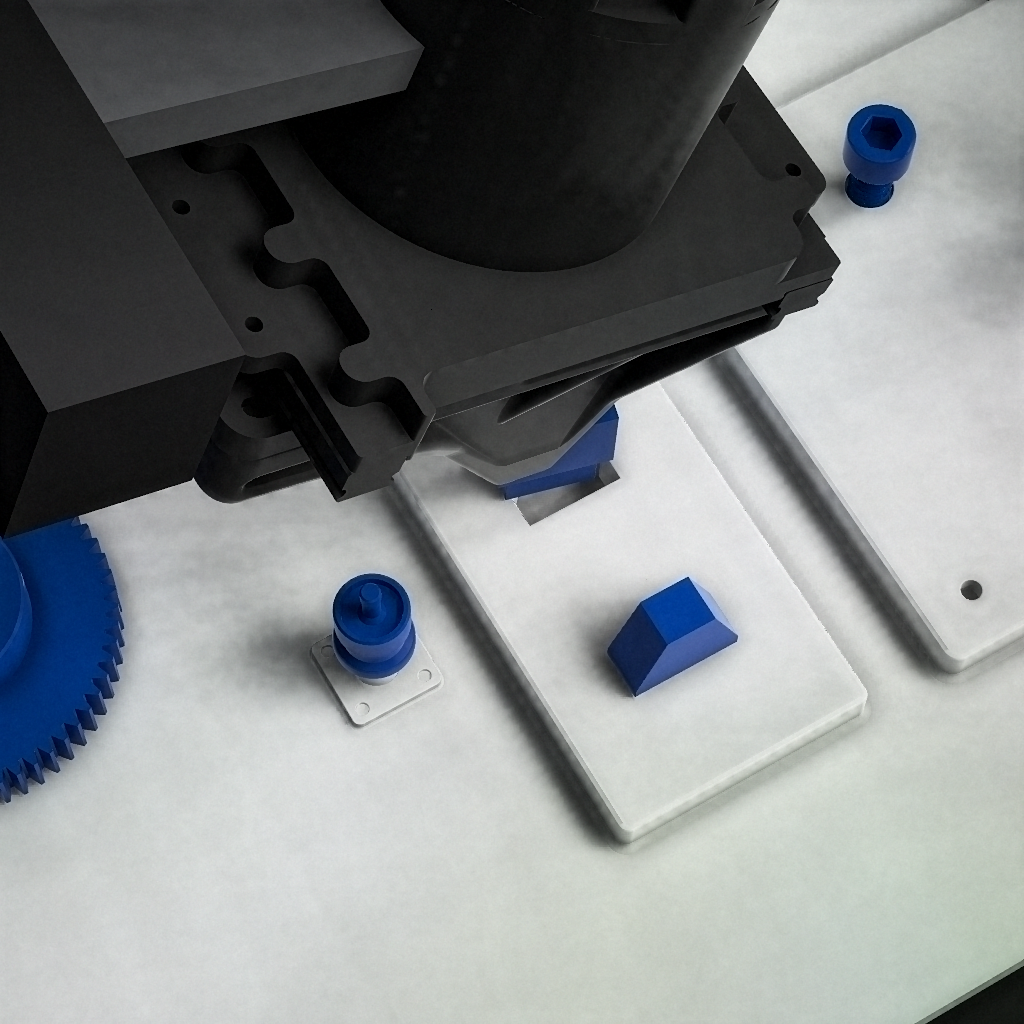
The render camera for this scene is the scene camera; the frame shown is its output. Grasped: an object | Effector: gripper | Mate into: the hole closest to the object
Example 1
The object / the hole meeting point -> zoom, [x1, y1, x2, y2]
[390, 350, 680, 640]
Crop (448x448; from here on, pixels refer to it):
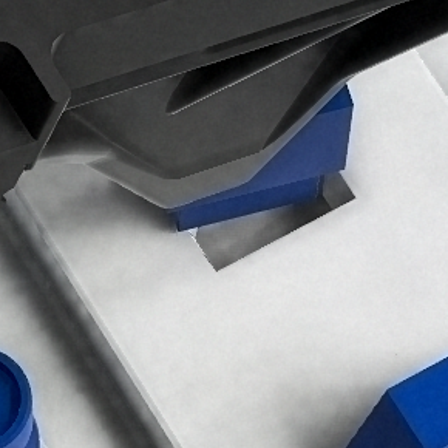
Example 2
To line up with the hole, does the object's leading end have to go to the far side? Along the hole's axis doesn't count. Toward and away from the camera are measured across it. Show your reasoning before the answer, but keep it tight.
Lower end at (238, 184), hole at (263, 199)
Gap along the axis ≈ 0.5 mm
Pushed straight in, it lands at (237, 186)
Its miss has a component of 11.6 px to the far side
Scale that way ≈ 7.88 px/mm
Offset = 11.6 / 7.88 = 1.5 mm
Answer: No
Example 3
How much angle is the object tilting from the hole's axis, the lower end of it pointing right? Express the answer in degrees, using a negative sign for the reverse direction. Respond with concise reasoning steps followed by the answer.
Lower end at (238, 184)
10 mm back along its center line: (241, 146)
If it were straight, that would be at (239, 146)
The difference has a component of 1.6 px right
At about 8.86 px/mm, that's 1.6 / 8.86 = 0.2 mm
Its tail end leans asin(0.2 / 10) = 1° that way, so its lower end points left
Answer: -1
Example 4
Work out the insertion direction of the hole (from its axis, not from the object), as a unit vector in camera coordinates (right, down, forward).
[-0.01, 0.42, 0.91]
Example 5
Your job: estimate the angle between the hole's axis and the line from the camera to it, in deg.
25 degrees
